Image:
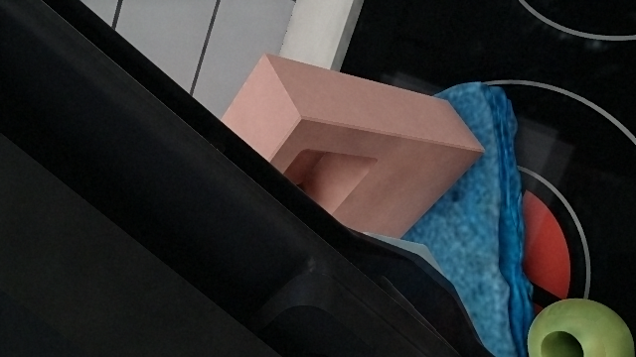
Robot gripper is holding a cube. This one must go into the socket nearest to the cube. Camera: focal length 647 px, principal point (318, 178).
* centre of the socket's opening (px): (313, 190)
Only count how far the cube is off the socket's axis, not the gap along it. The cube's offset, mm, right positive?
1.6 mm
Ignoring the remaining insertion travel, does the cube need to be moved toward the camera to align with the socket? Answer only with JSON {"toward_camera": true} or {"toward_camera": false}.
{"toward_camera": true}
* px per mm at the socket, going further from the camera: 2.1
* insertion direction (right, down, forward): [-0.41, -0.74, 0.53]
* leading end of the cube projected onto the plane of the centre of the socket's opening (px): (325, 200)
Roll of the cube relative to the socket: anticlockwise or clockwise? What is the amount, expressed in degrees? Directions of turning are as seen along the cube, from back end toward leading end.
6° clockwise
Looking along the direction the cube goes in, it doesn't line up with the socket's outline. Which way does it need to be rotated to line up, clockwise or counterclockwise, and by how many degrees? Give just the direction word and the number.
counterclockwise 6
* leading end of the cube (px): (362, 268)
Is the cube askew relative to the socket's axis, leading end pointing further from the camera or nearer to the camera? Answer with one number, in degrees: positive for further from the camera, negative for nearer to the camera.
+5
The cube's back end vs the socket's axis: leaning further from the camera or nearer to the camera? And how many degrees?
5° nearer
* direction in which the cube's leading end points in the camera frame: [-0.37, -0.71, 0.60]
